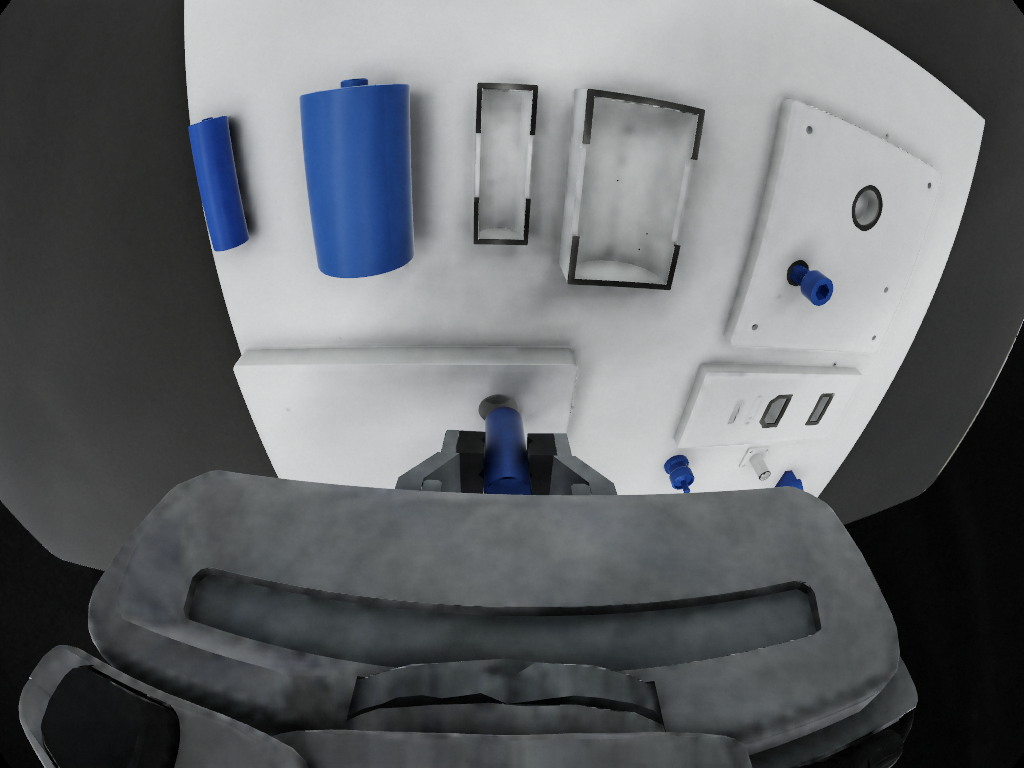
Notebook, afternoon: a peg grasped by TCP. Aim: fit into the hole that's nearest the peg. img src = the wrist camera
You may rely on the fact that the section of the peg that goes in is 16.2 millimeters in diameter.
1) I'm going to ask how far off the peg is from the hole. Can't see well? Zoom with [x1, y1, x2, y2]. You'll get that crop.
[410, 350, 630, 570]
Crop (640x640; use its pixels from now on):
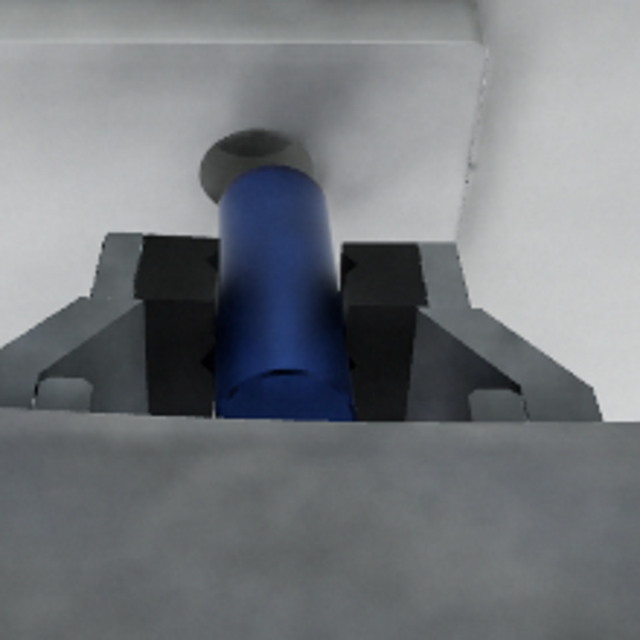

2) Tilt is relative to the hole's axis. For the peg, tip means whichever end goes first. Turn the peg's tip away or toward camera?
toward

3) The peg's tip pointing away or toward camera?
away

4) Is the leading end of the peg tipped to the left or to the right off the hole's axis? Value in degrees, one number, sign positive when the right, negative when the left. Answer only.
1

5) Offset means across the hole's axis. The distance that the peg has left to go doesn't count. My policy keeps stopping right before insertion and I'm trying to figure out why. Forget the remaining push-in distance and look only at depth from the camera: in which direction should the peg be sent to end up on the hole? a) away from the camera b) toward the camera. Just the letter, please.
b

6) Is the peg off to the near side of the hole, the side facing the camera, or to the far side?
far

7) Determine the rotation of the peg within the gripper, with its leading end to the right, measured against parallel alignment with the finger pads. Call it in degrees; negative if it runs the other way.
-2

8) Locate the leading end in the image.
(273, 211)

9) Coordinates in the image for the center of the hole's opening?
(256, 174)

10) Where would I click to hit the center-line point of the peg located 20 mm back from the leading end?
(276, 285)

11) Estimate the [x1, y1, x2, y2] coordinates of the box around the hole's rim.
[200, 130, 313, 216]

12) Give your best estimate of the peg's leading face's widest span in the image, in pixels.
110

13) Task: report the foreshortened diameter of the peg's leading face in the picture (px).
94

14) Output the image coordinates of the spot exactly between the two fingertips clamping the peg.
(279, 277)

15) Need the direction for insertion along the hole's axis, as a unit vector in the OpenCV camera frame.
[-0.06, -0.61, 0.79]

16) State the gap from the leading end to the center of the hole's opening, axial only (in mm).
4.0

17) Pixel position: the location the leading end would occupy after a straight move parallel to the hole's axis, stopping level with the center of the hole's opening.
(271, 193)
